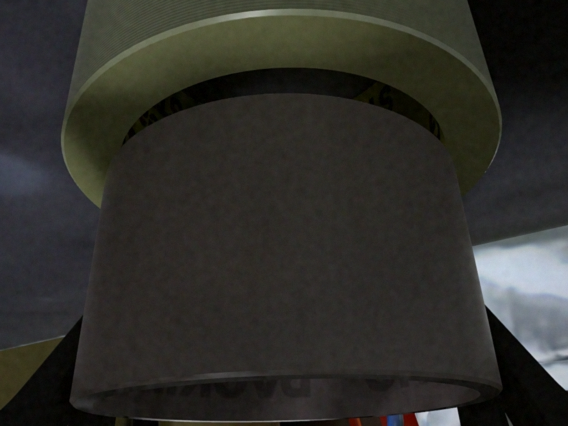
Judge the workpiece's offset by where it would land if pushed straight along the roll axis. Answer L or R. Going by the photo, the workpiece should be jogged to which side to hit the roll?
R
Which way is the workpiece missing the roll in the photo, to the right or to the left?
It's missing it to the left.
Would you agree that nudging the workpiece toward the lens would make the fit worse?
No
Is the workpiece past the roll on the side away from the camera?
Yes
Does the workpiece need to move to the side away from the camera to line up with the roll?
No
